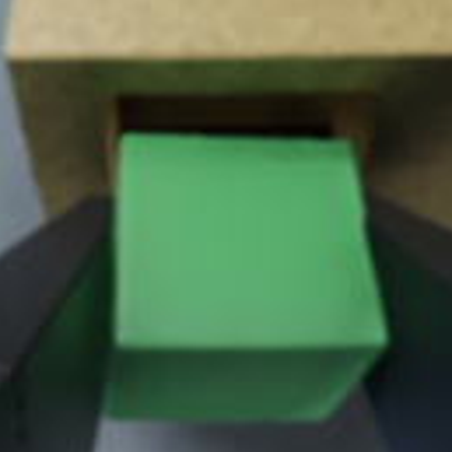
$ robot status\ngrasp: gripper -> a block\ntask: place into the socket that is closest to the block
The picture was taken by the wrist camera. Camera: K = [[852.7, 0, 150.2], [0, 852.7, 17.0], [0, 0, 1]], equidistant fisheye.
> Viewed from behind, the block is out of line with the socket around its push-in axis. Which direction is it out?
Clockwise
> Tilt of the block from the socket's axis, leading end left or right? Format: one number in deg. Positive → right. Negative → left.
-1
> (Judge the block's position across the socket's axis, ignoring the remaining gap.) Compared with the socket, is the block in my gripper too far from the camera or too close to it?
It's too far from the camera.
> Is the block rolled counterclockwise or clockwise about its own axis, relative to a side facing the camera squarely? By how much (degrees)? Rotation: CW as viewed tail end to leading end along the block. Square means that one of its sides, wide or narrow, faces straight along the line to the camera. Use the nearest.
clockwise, 11 degrees
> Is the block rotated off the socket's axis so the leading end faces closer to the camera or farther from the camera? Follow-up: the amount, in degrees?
farther, 1 degree
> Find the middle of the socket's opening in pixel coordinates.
(237, 164)
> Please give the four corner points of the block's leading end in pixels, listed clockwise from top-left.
(124, 121), (351, 131), (303, 234), (112, 228)
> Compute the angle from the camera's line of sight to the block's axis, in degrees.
57 degrees
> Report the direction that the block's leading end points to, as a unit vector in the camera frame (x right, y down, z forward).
[-0.01, -0.71, 0.70]
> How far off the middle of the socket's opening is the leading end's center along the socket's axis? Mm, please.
1.9 mm
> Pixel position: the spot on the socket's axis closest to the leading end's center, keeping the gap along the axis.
(238, 176)
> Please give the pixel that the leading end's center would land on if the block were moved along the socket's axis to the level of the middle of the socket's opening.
(223, 173)
